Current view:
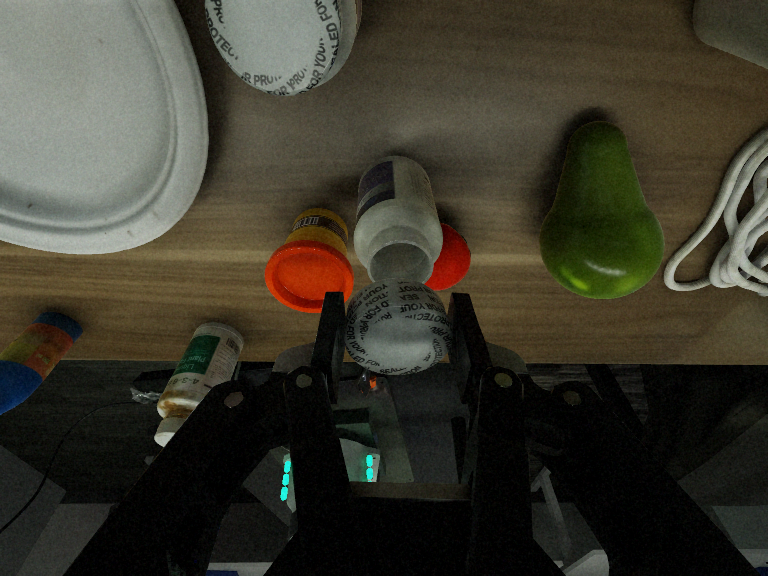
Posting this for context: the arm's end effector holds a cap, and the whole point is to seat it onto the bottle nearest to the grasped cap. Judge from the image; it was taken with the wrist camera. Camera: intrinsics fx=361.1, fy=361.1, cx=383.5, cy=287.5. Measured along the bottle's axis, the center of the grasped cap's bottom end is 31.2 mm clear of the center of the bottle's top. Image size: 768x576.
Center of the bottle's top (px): (400, 268)
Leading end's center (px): (394, 312)
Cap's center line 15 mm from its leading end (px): (396, 340)
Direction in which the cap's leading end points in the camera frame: [-0.03, -0.64, 0.76]
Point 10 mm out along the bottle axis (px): (401, 282)
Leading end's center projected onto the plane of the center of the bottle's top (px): (392, 265)
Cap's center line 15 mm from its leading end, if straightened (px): (395, 341)
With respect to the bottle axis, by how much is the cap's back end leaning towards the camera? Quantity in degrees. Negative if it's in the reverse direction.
1
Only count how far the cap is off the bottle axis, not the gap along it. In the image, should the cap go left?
No
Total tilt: 2°
